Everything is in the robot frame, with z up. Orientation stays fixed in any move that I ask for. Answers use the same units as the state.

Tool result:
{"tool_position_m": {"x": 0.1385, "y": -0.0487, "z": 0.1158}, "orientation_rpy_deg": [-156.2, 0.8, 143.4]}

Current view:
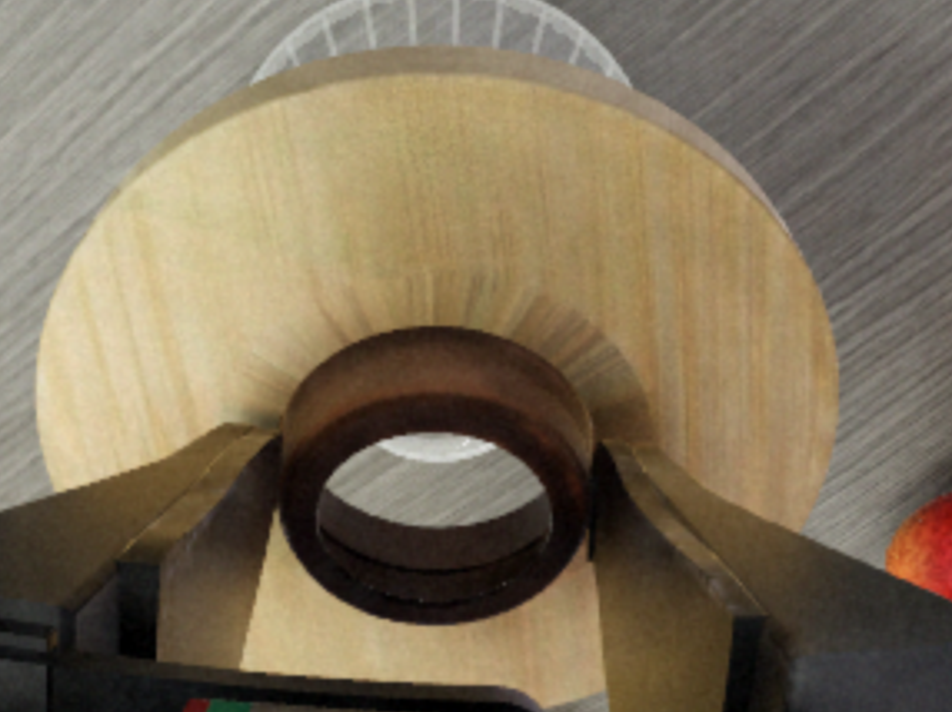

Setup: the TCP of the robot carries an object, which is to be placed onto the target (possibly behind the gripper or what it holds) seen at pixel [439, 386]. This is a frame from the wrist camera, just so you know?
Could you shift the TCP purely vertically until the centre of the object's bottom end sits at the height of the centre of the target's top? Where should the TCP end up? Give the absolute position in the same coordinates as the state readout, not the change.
{"x": 0.1385, "y": -0.0487, "z": 0.1027}
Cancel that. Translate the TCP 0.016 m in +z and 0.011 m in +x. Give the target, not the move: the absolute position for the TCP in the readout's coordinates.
{"x": 0.1495, "y": -0.0487, "z": 0.1318}
